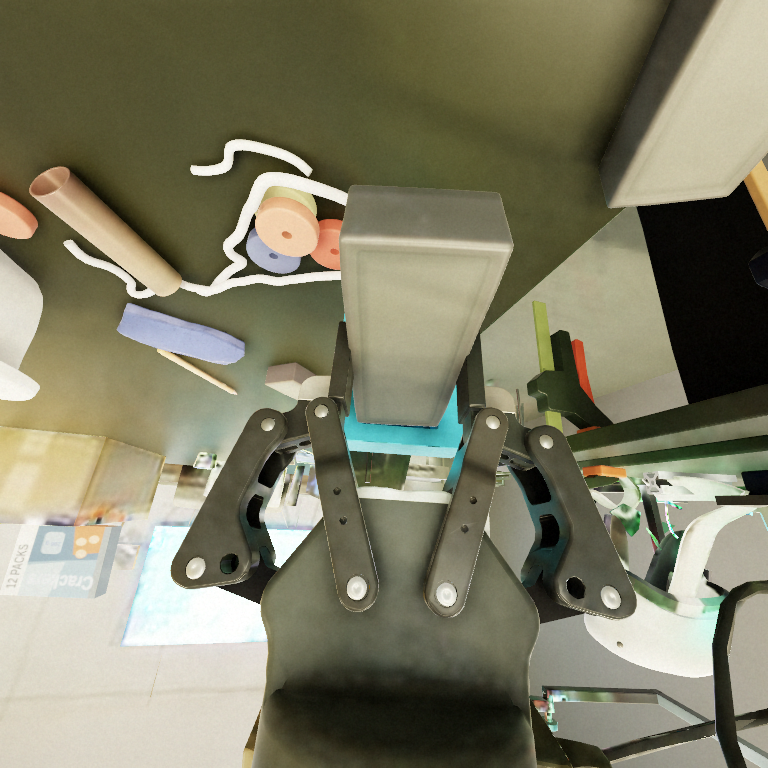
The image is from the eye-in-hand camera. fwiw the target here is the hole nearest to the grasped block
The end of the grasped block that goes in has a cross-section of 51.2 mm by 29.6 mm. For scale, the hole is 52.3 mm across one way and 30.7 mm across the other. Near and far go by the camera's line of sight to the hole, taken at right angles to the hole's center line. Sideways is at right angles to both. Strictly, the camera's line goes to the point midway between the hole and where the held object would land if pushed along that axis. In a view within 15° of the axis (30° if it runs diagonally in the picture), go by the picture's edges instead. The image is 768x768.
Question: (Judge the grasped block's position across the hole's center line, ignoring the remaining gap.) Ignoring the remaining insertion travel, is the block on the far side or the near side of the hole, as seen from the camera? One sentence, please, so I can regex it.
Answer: It is on the near side.

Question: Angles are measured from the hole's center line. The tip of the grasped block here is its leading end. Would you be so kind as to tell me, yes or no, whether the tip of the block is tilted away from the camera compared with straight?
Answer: No

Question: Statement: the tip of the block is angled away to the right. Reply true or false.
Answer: true

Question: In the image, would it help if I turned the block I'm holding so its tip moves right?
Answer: No
